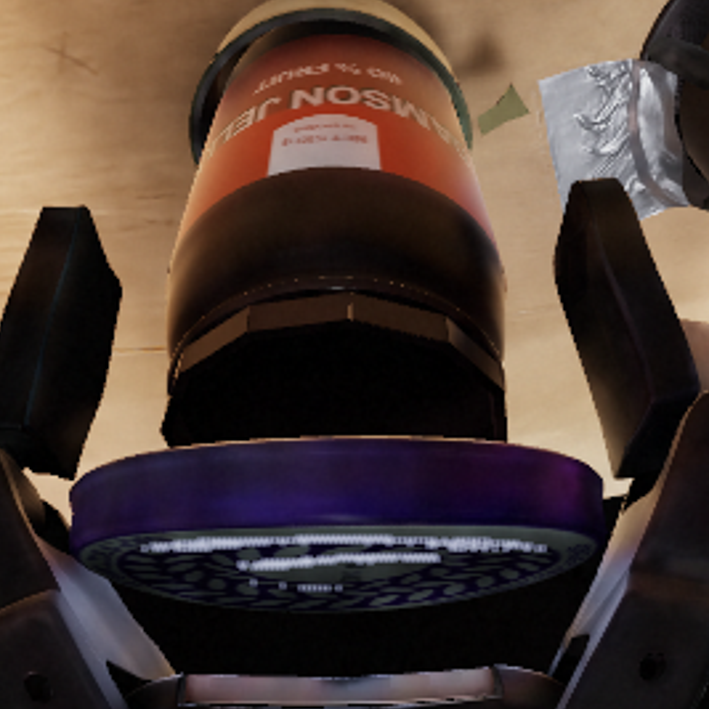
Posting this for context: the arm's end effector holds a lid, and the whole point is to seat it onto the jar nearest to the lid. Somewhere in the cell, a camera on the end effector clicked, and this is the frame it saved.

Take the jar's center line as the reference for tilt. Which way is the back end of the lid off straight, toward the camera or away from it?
Away from the camera, by 18°.
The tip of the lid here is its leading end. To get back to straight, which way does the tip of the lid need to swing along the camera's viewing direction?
Away from the camera
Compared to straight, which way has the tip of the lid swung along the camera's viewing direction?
Toward the camera
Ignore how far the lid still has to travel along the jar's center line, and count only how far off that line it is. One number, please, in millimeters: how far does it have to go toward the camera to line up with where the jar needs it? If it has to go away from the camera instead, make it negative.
-19.0 mm
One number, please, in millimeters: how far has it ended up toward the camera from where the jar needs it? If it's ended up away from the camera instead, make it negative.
+19.0 mm
